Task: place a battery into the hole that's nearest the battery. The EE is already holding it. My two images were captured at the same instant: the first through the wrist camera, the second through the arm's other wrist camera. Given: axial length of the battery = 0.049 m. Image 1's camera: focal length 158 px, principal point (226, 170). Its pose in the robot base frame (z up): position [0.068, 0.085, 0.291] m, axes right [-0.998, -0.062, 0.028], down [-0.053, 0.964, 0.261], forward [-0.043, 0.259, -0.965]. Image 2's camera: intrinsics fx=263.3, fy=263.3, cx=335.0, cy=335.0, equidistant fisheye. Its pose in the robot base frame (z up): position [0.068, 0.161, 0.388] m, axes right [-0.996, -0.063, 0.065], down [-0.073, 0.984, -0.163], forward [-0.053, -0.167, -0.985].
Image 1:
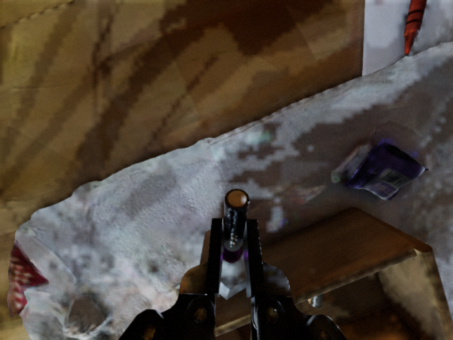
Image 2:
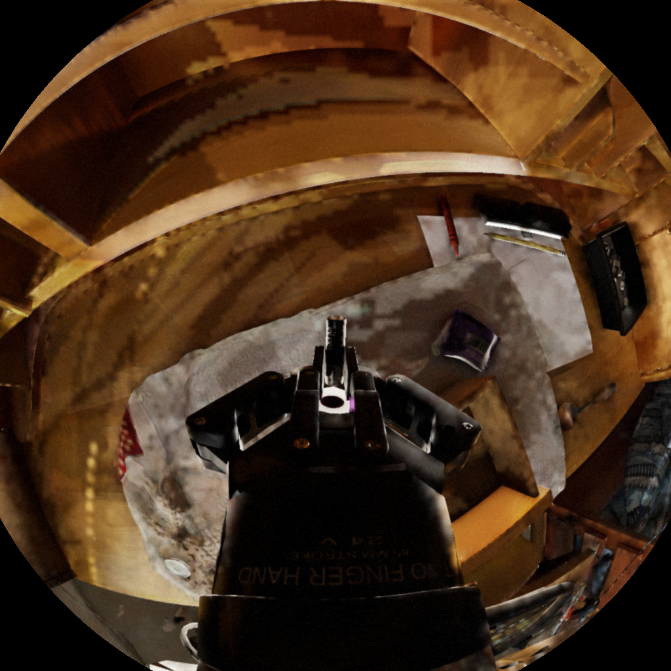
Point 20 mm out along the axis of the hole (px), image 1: (233, 237)
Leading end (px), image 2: (333, 383)
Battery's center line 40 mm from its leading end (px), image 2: (337, 331)
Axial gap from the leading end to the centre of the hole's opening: 16 mm
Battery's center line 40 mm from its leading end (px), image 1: (238, 209)
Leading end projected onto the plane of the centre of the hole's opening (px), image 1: (230, 251)
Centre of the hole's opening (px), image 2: (332, 401)
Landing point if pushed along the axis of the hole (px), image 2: (332, 402)
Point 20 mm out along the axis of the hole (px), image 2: (334, 378)
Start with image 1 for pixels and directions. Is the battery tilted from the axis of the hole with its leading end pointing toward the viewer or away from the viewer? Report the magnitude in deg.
Away, 1°
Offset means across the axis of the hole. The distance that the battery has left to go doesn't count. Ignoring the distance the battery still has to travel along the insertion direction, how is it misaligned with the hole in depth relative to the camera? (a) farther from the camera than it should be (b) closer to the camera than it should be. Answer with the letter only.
b
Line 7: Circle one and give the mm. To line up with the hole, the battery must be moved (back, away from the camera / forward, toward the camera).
Back, away from the camera, 2 mm
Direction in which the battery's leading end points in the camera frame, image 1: [-0.05, 0.75, 0.66]
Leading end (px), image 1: (232, 242)
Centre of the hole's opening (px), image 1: (230, 249)
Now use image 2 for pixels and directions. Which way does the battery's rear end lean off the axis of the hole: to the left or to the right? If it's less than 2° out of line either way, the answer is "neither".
neither
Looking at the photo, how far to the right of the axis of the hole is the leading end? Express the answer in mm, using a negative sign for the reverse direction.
0
